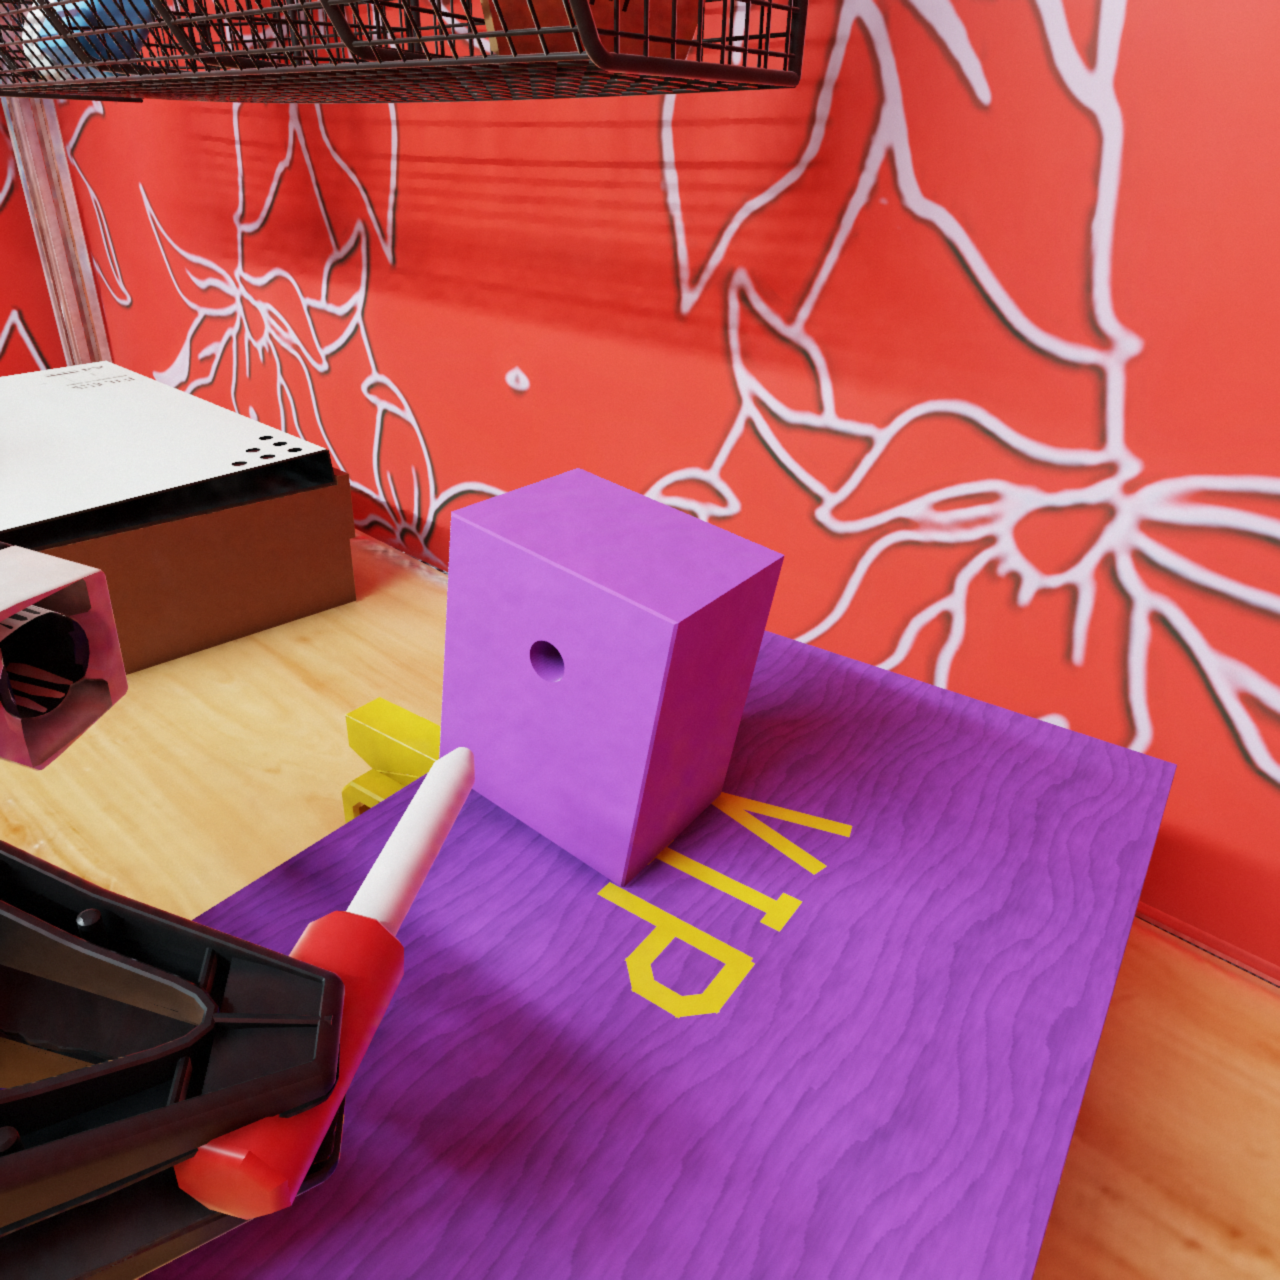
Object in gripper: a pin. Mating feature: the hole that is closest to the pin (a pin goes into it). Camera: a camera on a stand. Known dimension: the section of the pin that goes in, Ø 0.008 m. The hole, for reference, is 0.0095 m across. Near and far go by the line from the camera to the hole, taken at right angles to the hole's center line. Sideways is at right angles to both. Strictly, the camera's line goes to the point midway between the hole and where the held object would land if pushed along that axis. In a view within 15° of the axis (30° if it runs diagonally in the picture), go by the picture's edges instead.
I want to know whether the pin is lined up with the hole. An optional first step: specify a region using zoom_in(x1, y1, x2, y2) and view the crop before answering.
zoom_in(310, 580, 710, 980)
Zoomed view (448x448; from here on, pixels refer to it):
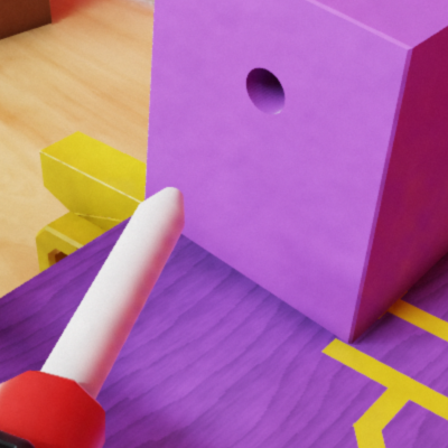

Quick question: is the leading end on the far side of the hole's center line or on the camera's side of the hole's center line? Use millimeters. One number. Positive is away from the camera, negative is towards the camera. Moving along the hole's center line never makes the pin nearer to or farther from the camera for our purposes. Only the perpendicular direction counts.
-1.8

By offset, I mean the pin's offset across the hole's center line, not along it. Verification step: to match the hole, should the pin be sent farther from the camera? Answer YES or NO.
YES

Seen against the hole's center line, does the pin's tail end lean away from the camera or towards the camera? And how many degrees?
towards, 16°

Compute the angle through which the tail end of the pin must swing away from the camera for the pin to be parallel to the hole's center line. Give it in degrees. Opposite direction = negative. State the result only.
+16

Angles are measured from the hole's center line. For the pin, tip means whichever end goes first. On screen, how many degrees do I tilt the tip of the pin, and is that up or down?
19°, down

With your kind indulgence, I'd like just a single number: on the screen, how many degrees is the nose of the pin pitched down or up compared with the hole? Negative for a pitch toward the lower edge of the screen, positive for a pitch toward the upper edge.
+19°
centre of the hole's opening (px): (265, 91)
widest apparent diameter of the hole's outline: 51 px
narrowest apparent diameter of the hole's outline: 34 px
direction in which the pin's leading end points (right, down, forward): [0.18, -0.51, 0.84]
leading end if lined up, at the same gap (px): (145, 161)
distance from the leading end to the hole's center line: 7.4 mm
